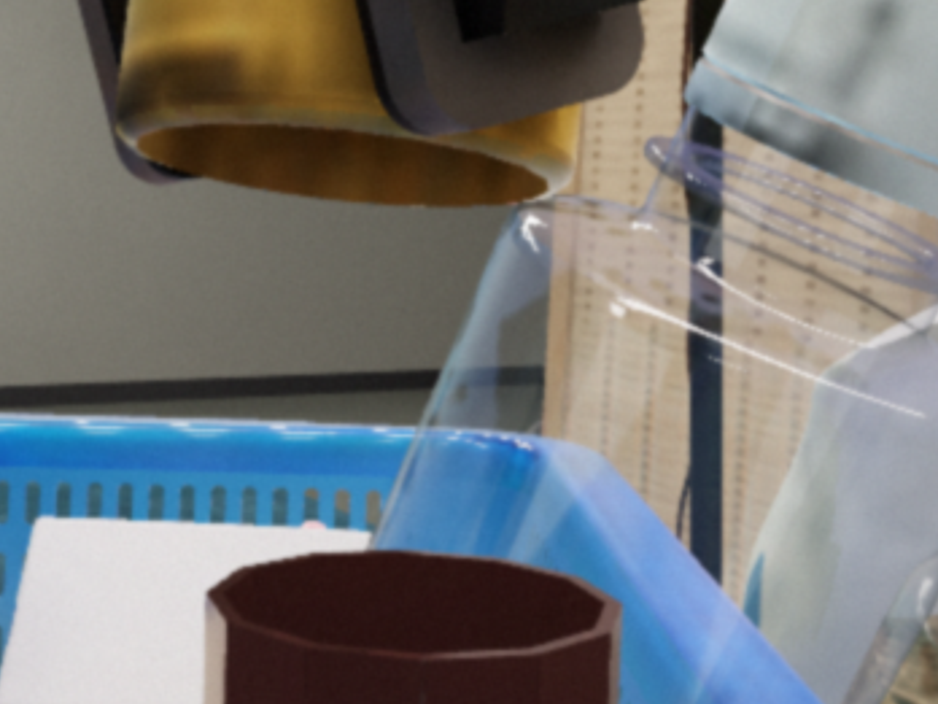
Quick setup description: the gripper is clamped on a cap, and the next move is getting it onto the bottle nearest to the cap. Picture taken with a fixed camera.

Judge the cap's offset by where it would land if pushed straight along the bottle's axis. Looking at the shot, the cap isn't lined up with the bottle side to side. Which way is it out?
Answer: Left
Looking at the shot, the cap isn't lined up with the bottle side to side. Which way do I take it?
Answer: Right
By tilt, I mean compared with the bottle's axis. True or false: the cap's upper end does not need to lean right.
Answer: true
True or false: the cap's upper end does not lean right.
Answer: false
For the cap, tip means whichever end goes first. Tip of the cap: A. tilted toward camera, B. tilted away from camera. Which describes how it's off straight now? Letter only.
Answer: A
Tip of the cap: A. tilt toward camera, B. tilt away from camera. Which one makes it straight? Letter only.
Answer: B
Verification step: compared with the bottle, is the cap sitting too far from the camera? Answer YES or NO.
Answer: YES
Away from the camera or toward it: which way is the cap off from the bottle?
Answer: away
